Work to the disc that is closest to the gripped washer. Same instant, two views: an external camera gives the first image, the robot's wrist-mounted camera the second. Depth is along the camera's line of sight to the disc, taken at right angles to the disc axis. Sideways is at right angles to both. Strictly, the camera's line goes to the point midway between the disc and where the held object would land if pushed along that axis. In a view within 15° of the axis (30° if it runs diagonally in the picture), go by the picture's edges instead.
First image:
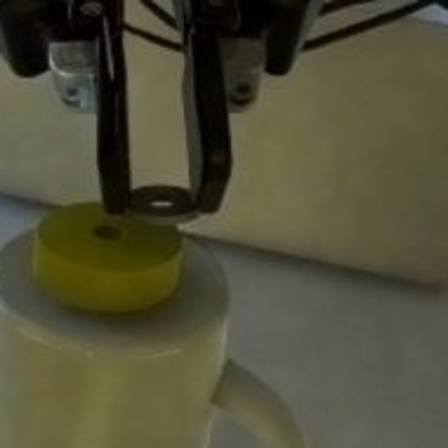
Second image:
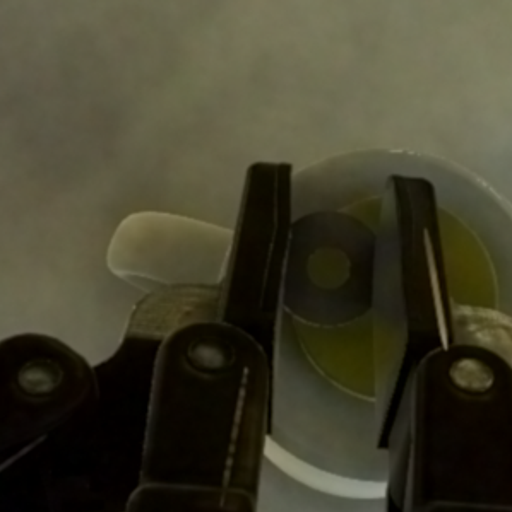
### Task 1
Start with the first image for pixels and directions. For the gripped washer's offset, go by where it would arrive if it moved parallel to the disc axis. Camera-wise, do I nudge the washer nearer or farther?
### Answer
farther
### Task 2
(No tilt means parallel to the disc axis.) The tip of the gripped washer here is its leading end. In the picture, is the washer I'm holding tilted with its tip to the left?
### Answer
No
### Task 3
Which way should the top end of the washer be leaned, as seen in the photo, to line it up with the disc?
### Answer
Right
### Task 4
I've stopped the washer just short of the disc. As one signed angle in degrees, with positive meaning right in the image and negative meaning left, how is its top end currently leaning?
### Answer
-4.8°
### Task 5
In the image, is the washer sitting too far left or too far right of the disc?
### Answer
Right
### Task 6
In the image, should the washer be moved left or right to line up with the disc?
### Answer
Left
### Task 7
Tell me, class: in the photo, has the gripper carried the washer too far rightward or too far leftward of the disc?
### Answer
It has carried it too far rightward.
